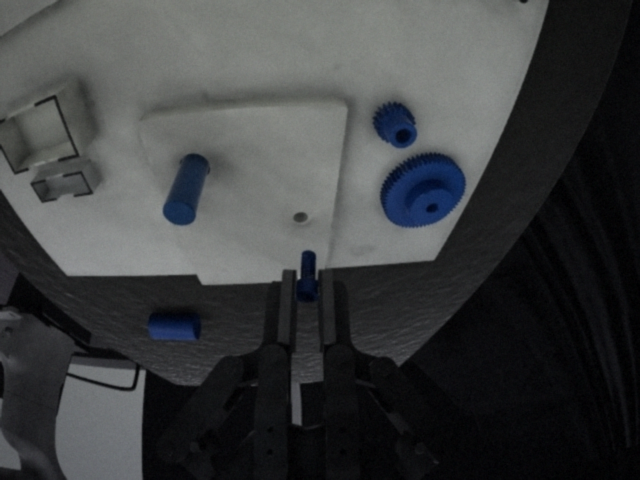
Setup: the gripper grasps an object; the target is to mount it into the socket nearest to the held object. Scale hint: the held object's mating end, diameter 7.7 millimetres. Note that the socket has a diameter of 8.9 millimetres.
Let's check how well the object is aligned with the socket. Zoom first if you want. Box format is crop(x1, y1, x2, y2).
crop(270, 180, 400, 310)
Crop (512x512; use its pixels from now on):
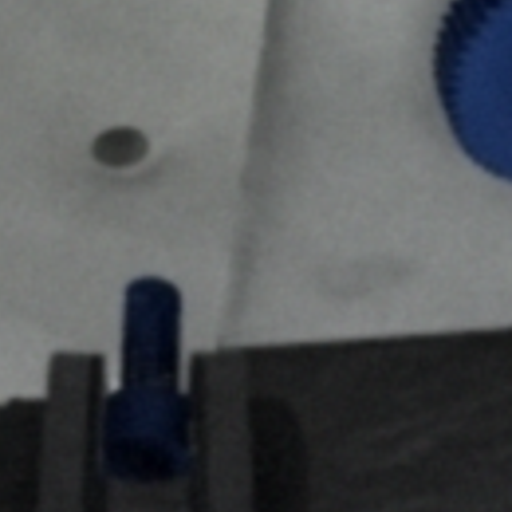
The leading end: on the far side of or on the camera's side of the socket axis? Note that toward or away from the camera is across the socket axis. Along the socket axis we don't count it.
camera's side
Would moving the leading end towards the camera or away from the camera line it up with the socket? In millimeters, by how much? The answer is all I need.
3.7 mm away
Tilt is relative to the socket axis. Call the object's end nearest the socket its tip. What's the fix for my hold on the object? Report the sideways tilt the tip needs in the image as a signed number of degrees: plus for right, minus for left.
-7°
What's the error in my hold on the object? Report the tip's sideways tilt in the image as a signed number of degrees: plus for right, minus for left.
7°
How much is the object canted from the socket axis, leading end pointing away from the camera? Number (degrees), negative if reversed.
+2
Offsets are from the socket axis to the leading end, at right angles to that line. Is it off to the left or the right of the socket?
right
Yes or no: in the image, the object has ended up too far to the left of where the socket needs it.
No
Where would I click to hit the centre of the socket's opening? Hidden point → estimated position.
(121, 148)
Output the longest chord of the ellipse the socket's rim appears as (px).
57
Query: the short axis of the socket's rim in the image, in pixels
39
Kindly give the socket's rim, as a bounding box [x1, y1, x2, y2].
[92, 128, 149, 168]
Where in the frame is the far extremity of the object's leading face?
(154, 310)
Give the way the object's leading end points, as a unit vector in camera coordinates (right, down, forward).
[0.01, -0.75, 0.66]
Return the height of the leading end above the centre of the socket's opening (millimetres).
31.8
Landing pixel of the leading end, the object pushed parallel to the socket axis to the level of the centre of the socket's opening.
(133, 130)
